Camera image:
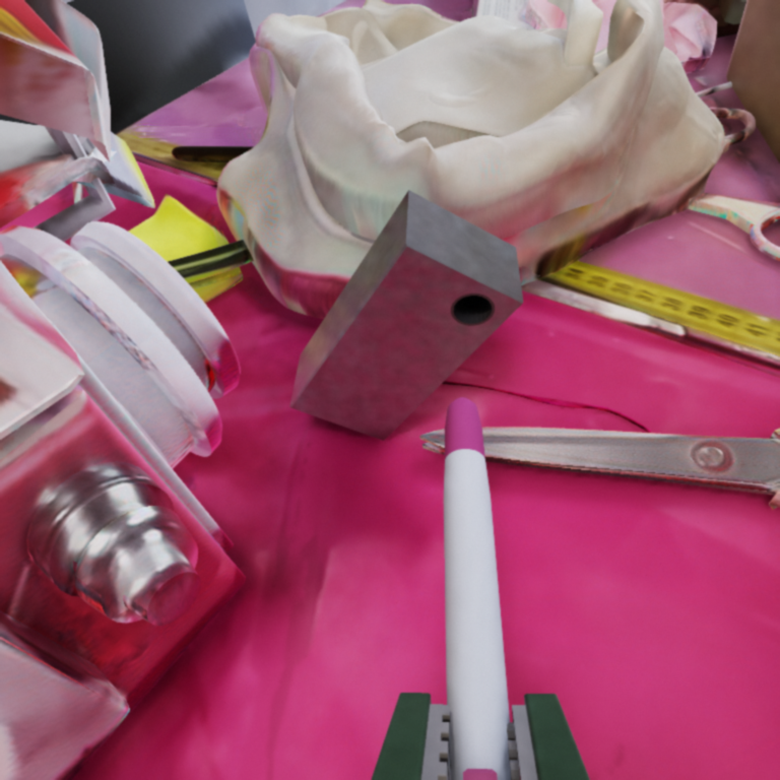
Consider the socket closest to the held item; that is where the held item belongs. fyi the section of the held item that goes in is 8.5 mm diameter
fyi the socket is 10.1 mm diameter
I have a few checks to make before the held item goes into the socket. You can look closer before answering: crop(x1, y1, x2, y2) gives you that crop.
crop(240, 190, 560, 510)
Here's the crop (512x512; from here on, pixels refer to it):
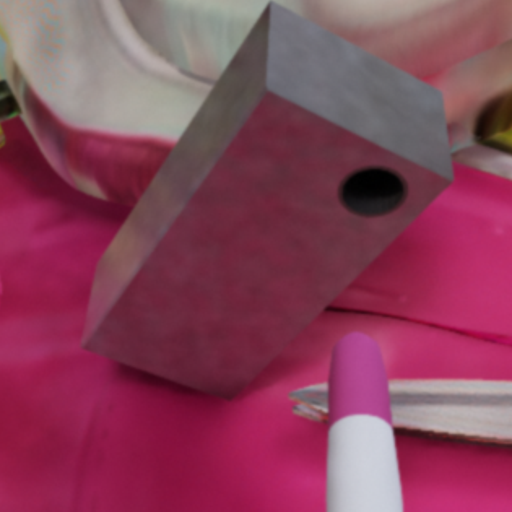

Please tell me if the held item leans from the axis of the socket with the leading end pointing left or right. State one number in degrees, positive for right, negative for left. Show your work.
Leading end at x=355, y=341
20 mm back along its center line: x=361, y=454
If it were straight, that would be at x=359, y=464
The difference has a component of 2.3 px right
At about 7.86 px/mm, that's 2.3 / 7.86 = 0.3 mm
Its back end leans asin(0.3 / 20) = 1° that way, so its leading end points left
=> -1

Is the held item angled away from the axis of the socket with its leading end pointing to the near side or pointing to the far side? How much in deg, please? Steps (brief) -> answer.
If it were straight, the held item would be seen about 52° from end-on
It's seen about 46° from end-on
Its back end leans 52 - 46 = 6° to the near side, so its leading end points to the far side
=> Far side, 6°

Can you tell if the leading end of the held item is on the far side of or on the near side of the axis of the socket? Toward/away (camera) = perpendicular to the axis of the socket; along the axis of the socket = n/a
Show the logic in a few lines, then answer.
Leading end at x=355, y=341, socket at x=372, y=192
Gap along the axis ≈ 32.7 mm
Pushed straight in, it lands at x=350, y=185
Its miss has a component of 8.3 px to the near side
Scale that way ≈ 4.47 px/mm
Offset = 8.3 / 4.47 = 1.9 mm
=> Near side

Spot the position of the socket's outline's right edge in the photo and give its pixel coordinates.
x=403, y=190

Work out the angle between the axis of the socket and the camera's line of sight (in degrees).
43°

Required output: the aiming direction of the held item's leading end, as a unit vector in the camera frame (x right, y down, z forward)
[0.05, -0.70, 0.72]

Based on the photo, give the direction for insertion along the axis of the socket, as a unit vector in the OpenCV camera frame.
[0.05, -0.77, 0.63]

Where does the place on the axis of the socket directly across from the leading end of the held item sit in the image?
x=381, y=348
